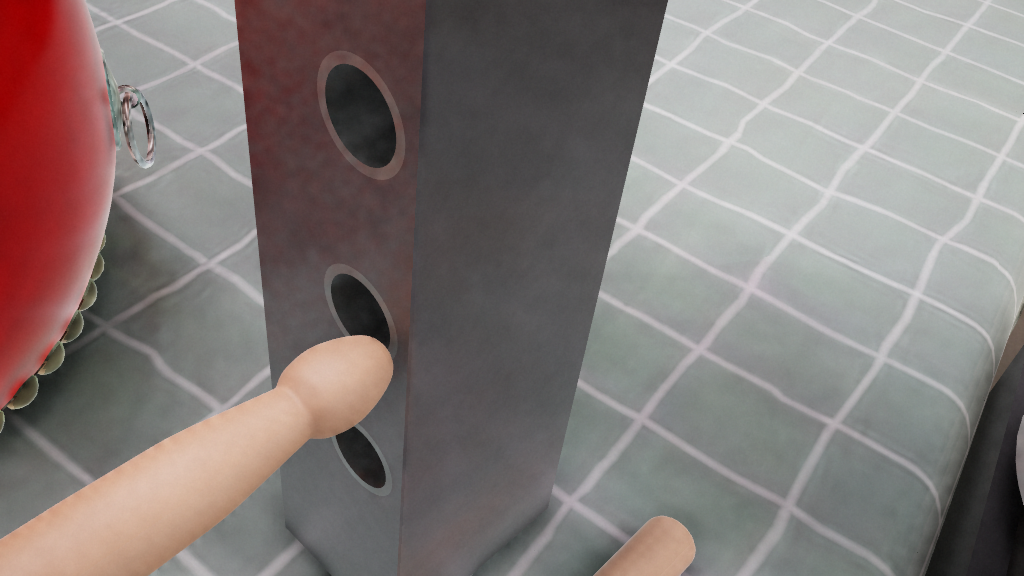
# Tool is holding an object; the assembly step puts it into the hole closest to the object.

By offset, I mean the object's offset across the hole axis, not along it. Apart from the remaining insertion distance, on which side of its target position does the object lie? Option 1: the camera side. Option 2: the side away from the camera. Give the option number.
1
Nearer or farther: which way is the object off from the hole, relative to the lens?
Nearer
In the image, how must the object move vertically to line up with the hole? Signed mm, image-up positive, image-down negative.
+7.6 mm
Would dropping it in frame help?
No
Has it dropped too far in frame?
Yes
